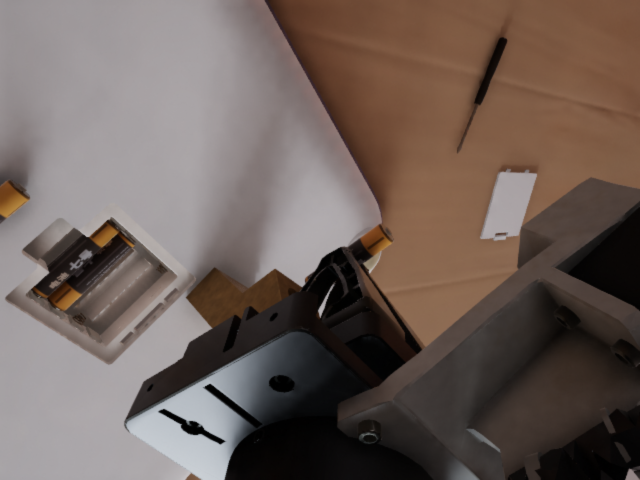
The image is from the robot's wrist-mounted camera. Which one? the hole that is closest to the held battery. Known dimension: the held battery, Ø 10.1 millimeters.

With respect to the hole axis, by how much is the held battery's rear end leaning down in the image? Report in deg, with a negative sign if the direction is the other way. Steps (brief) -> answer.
Leading end at [311, 287]
30 mm back along its center line: [362, 250]
If it were straight, that would be at [362, 249]
The difference has a component of 0.2 px down in the image
At about 2.27 px/mm, that's 0.2 / 2.27 = 0.1 mm
Its rear end leans asin(0.1 / 30) = 0° that way
Answer: 0
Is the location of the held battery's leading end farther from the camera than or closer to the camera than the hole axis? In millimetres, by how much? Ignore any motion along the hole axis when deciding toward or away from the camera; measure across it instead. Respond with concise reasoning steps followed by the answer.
Leading end at [311, 287], hole at [295, 297]
Gap along the axis ≈ 8.1 mm
Pushed straight in, it lands at [298, 296]
Its miss has a component of 2.5 px farther from the camera
Scale that way ≈ 0.85 px/mm
Offset = 2.5 / 0.85 = 2.9 mm
Answer: Farther, 2.9 mm
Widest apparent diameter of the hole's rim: 23 px
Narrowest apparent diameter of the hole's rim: 9 px
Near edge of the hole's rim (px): [291, 300]
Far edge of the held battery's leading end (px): [314, 284]
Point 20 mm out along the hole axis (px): [329, 273]
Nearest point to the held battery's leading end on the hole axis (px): [309, 288]
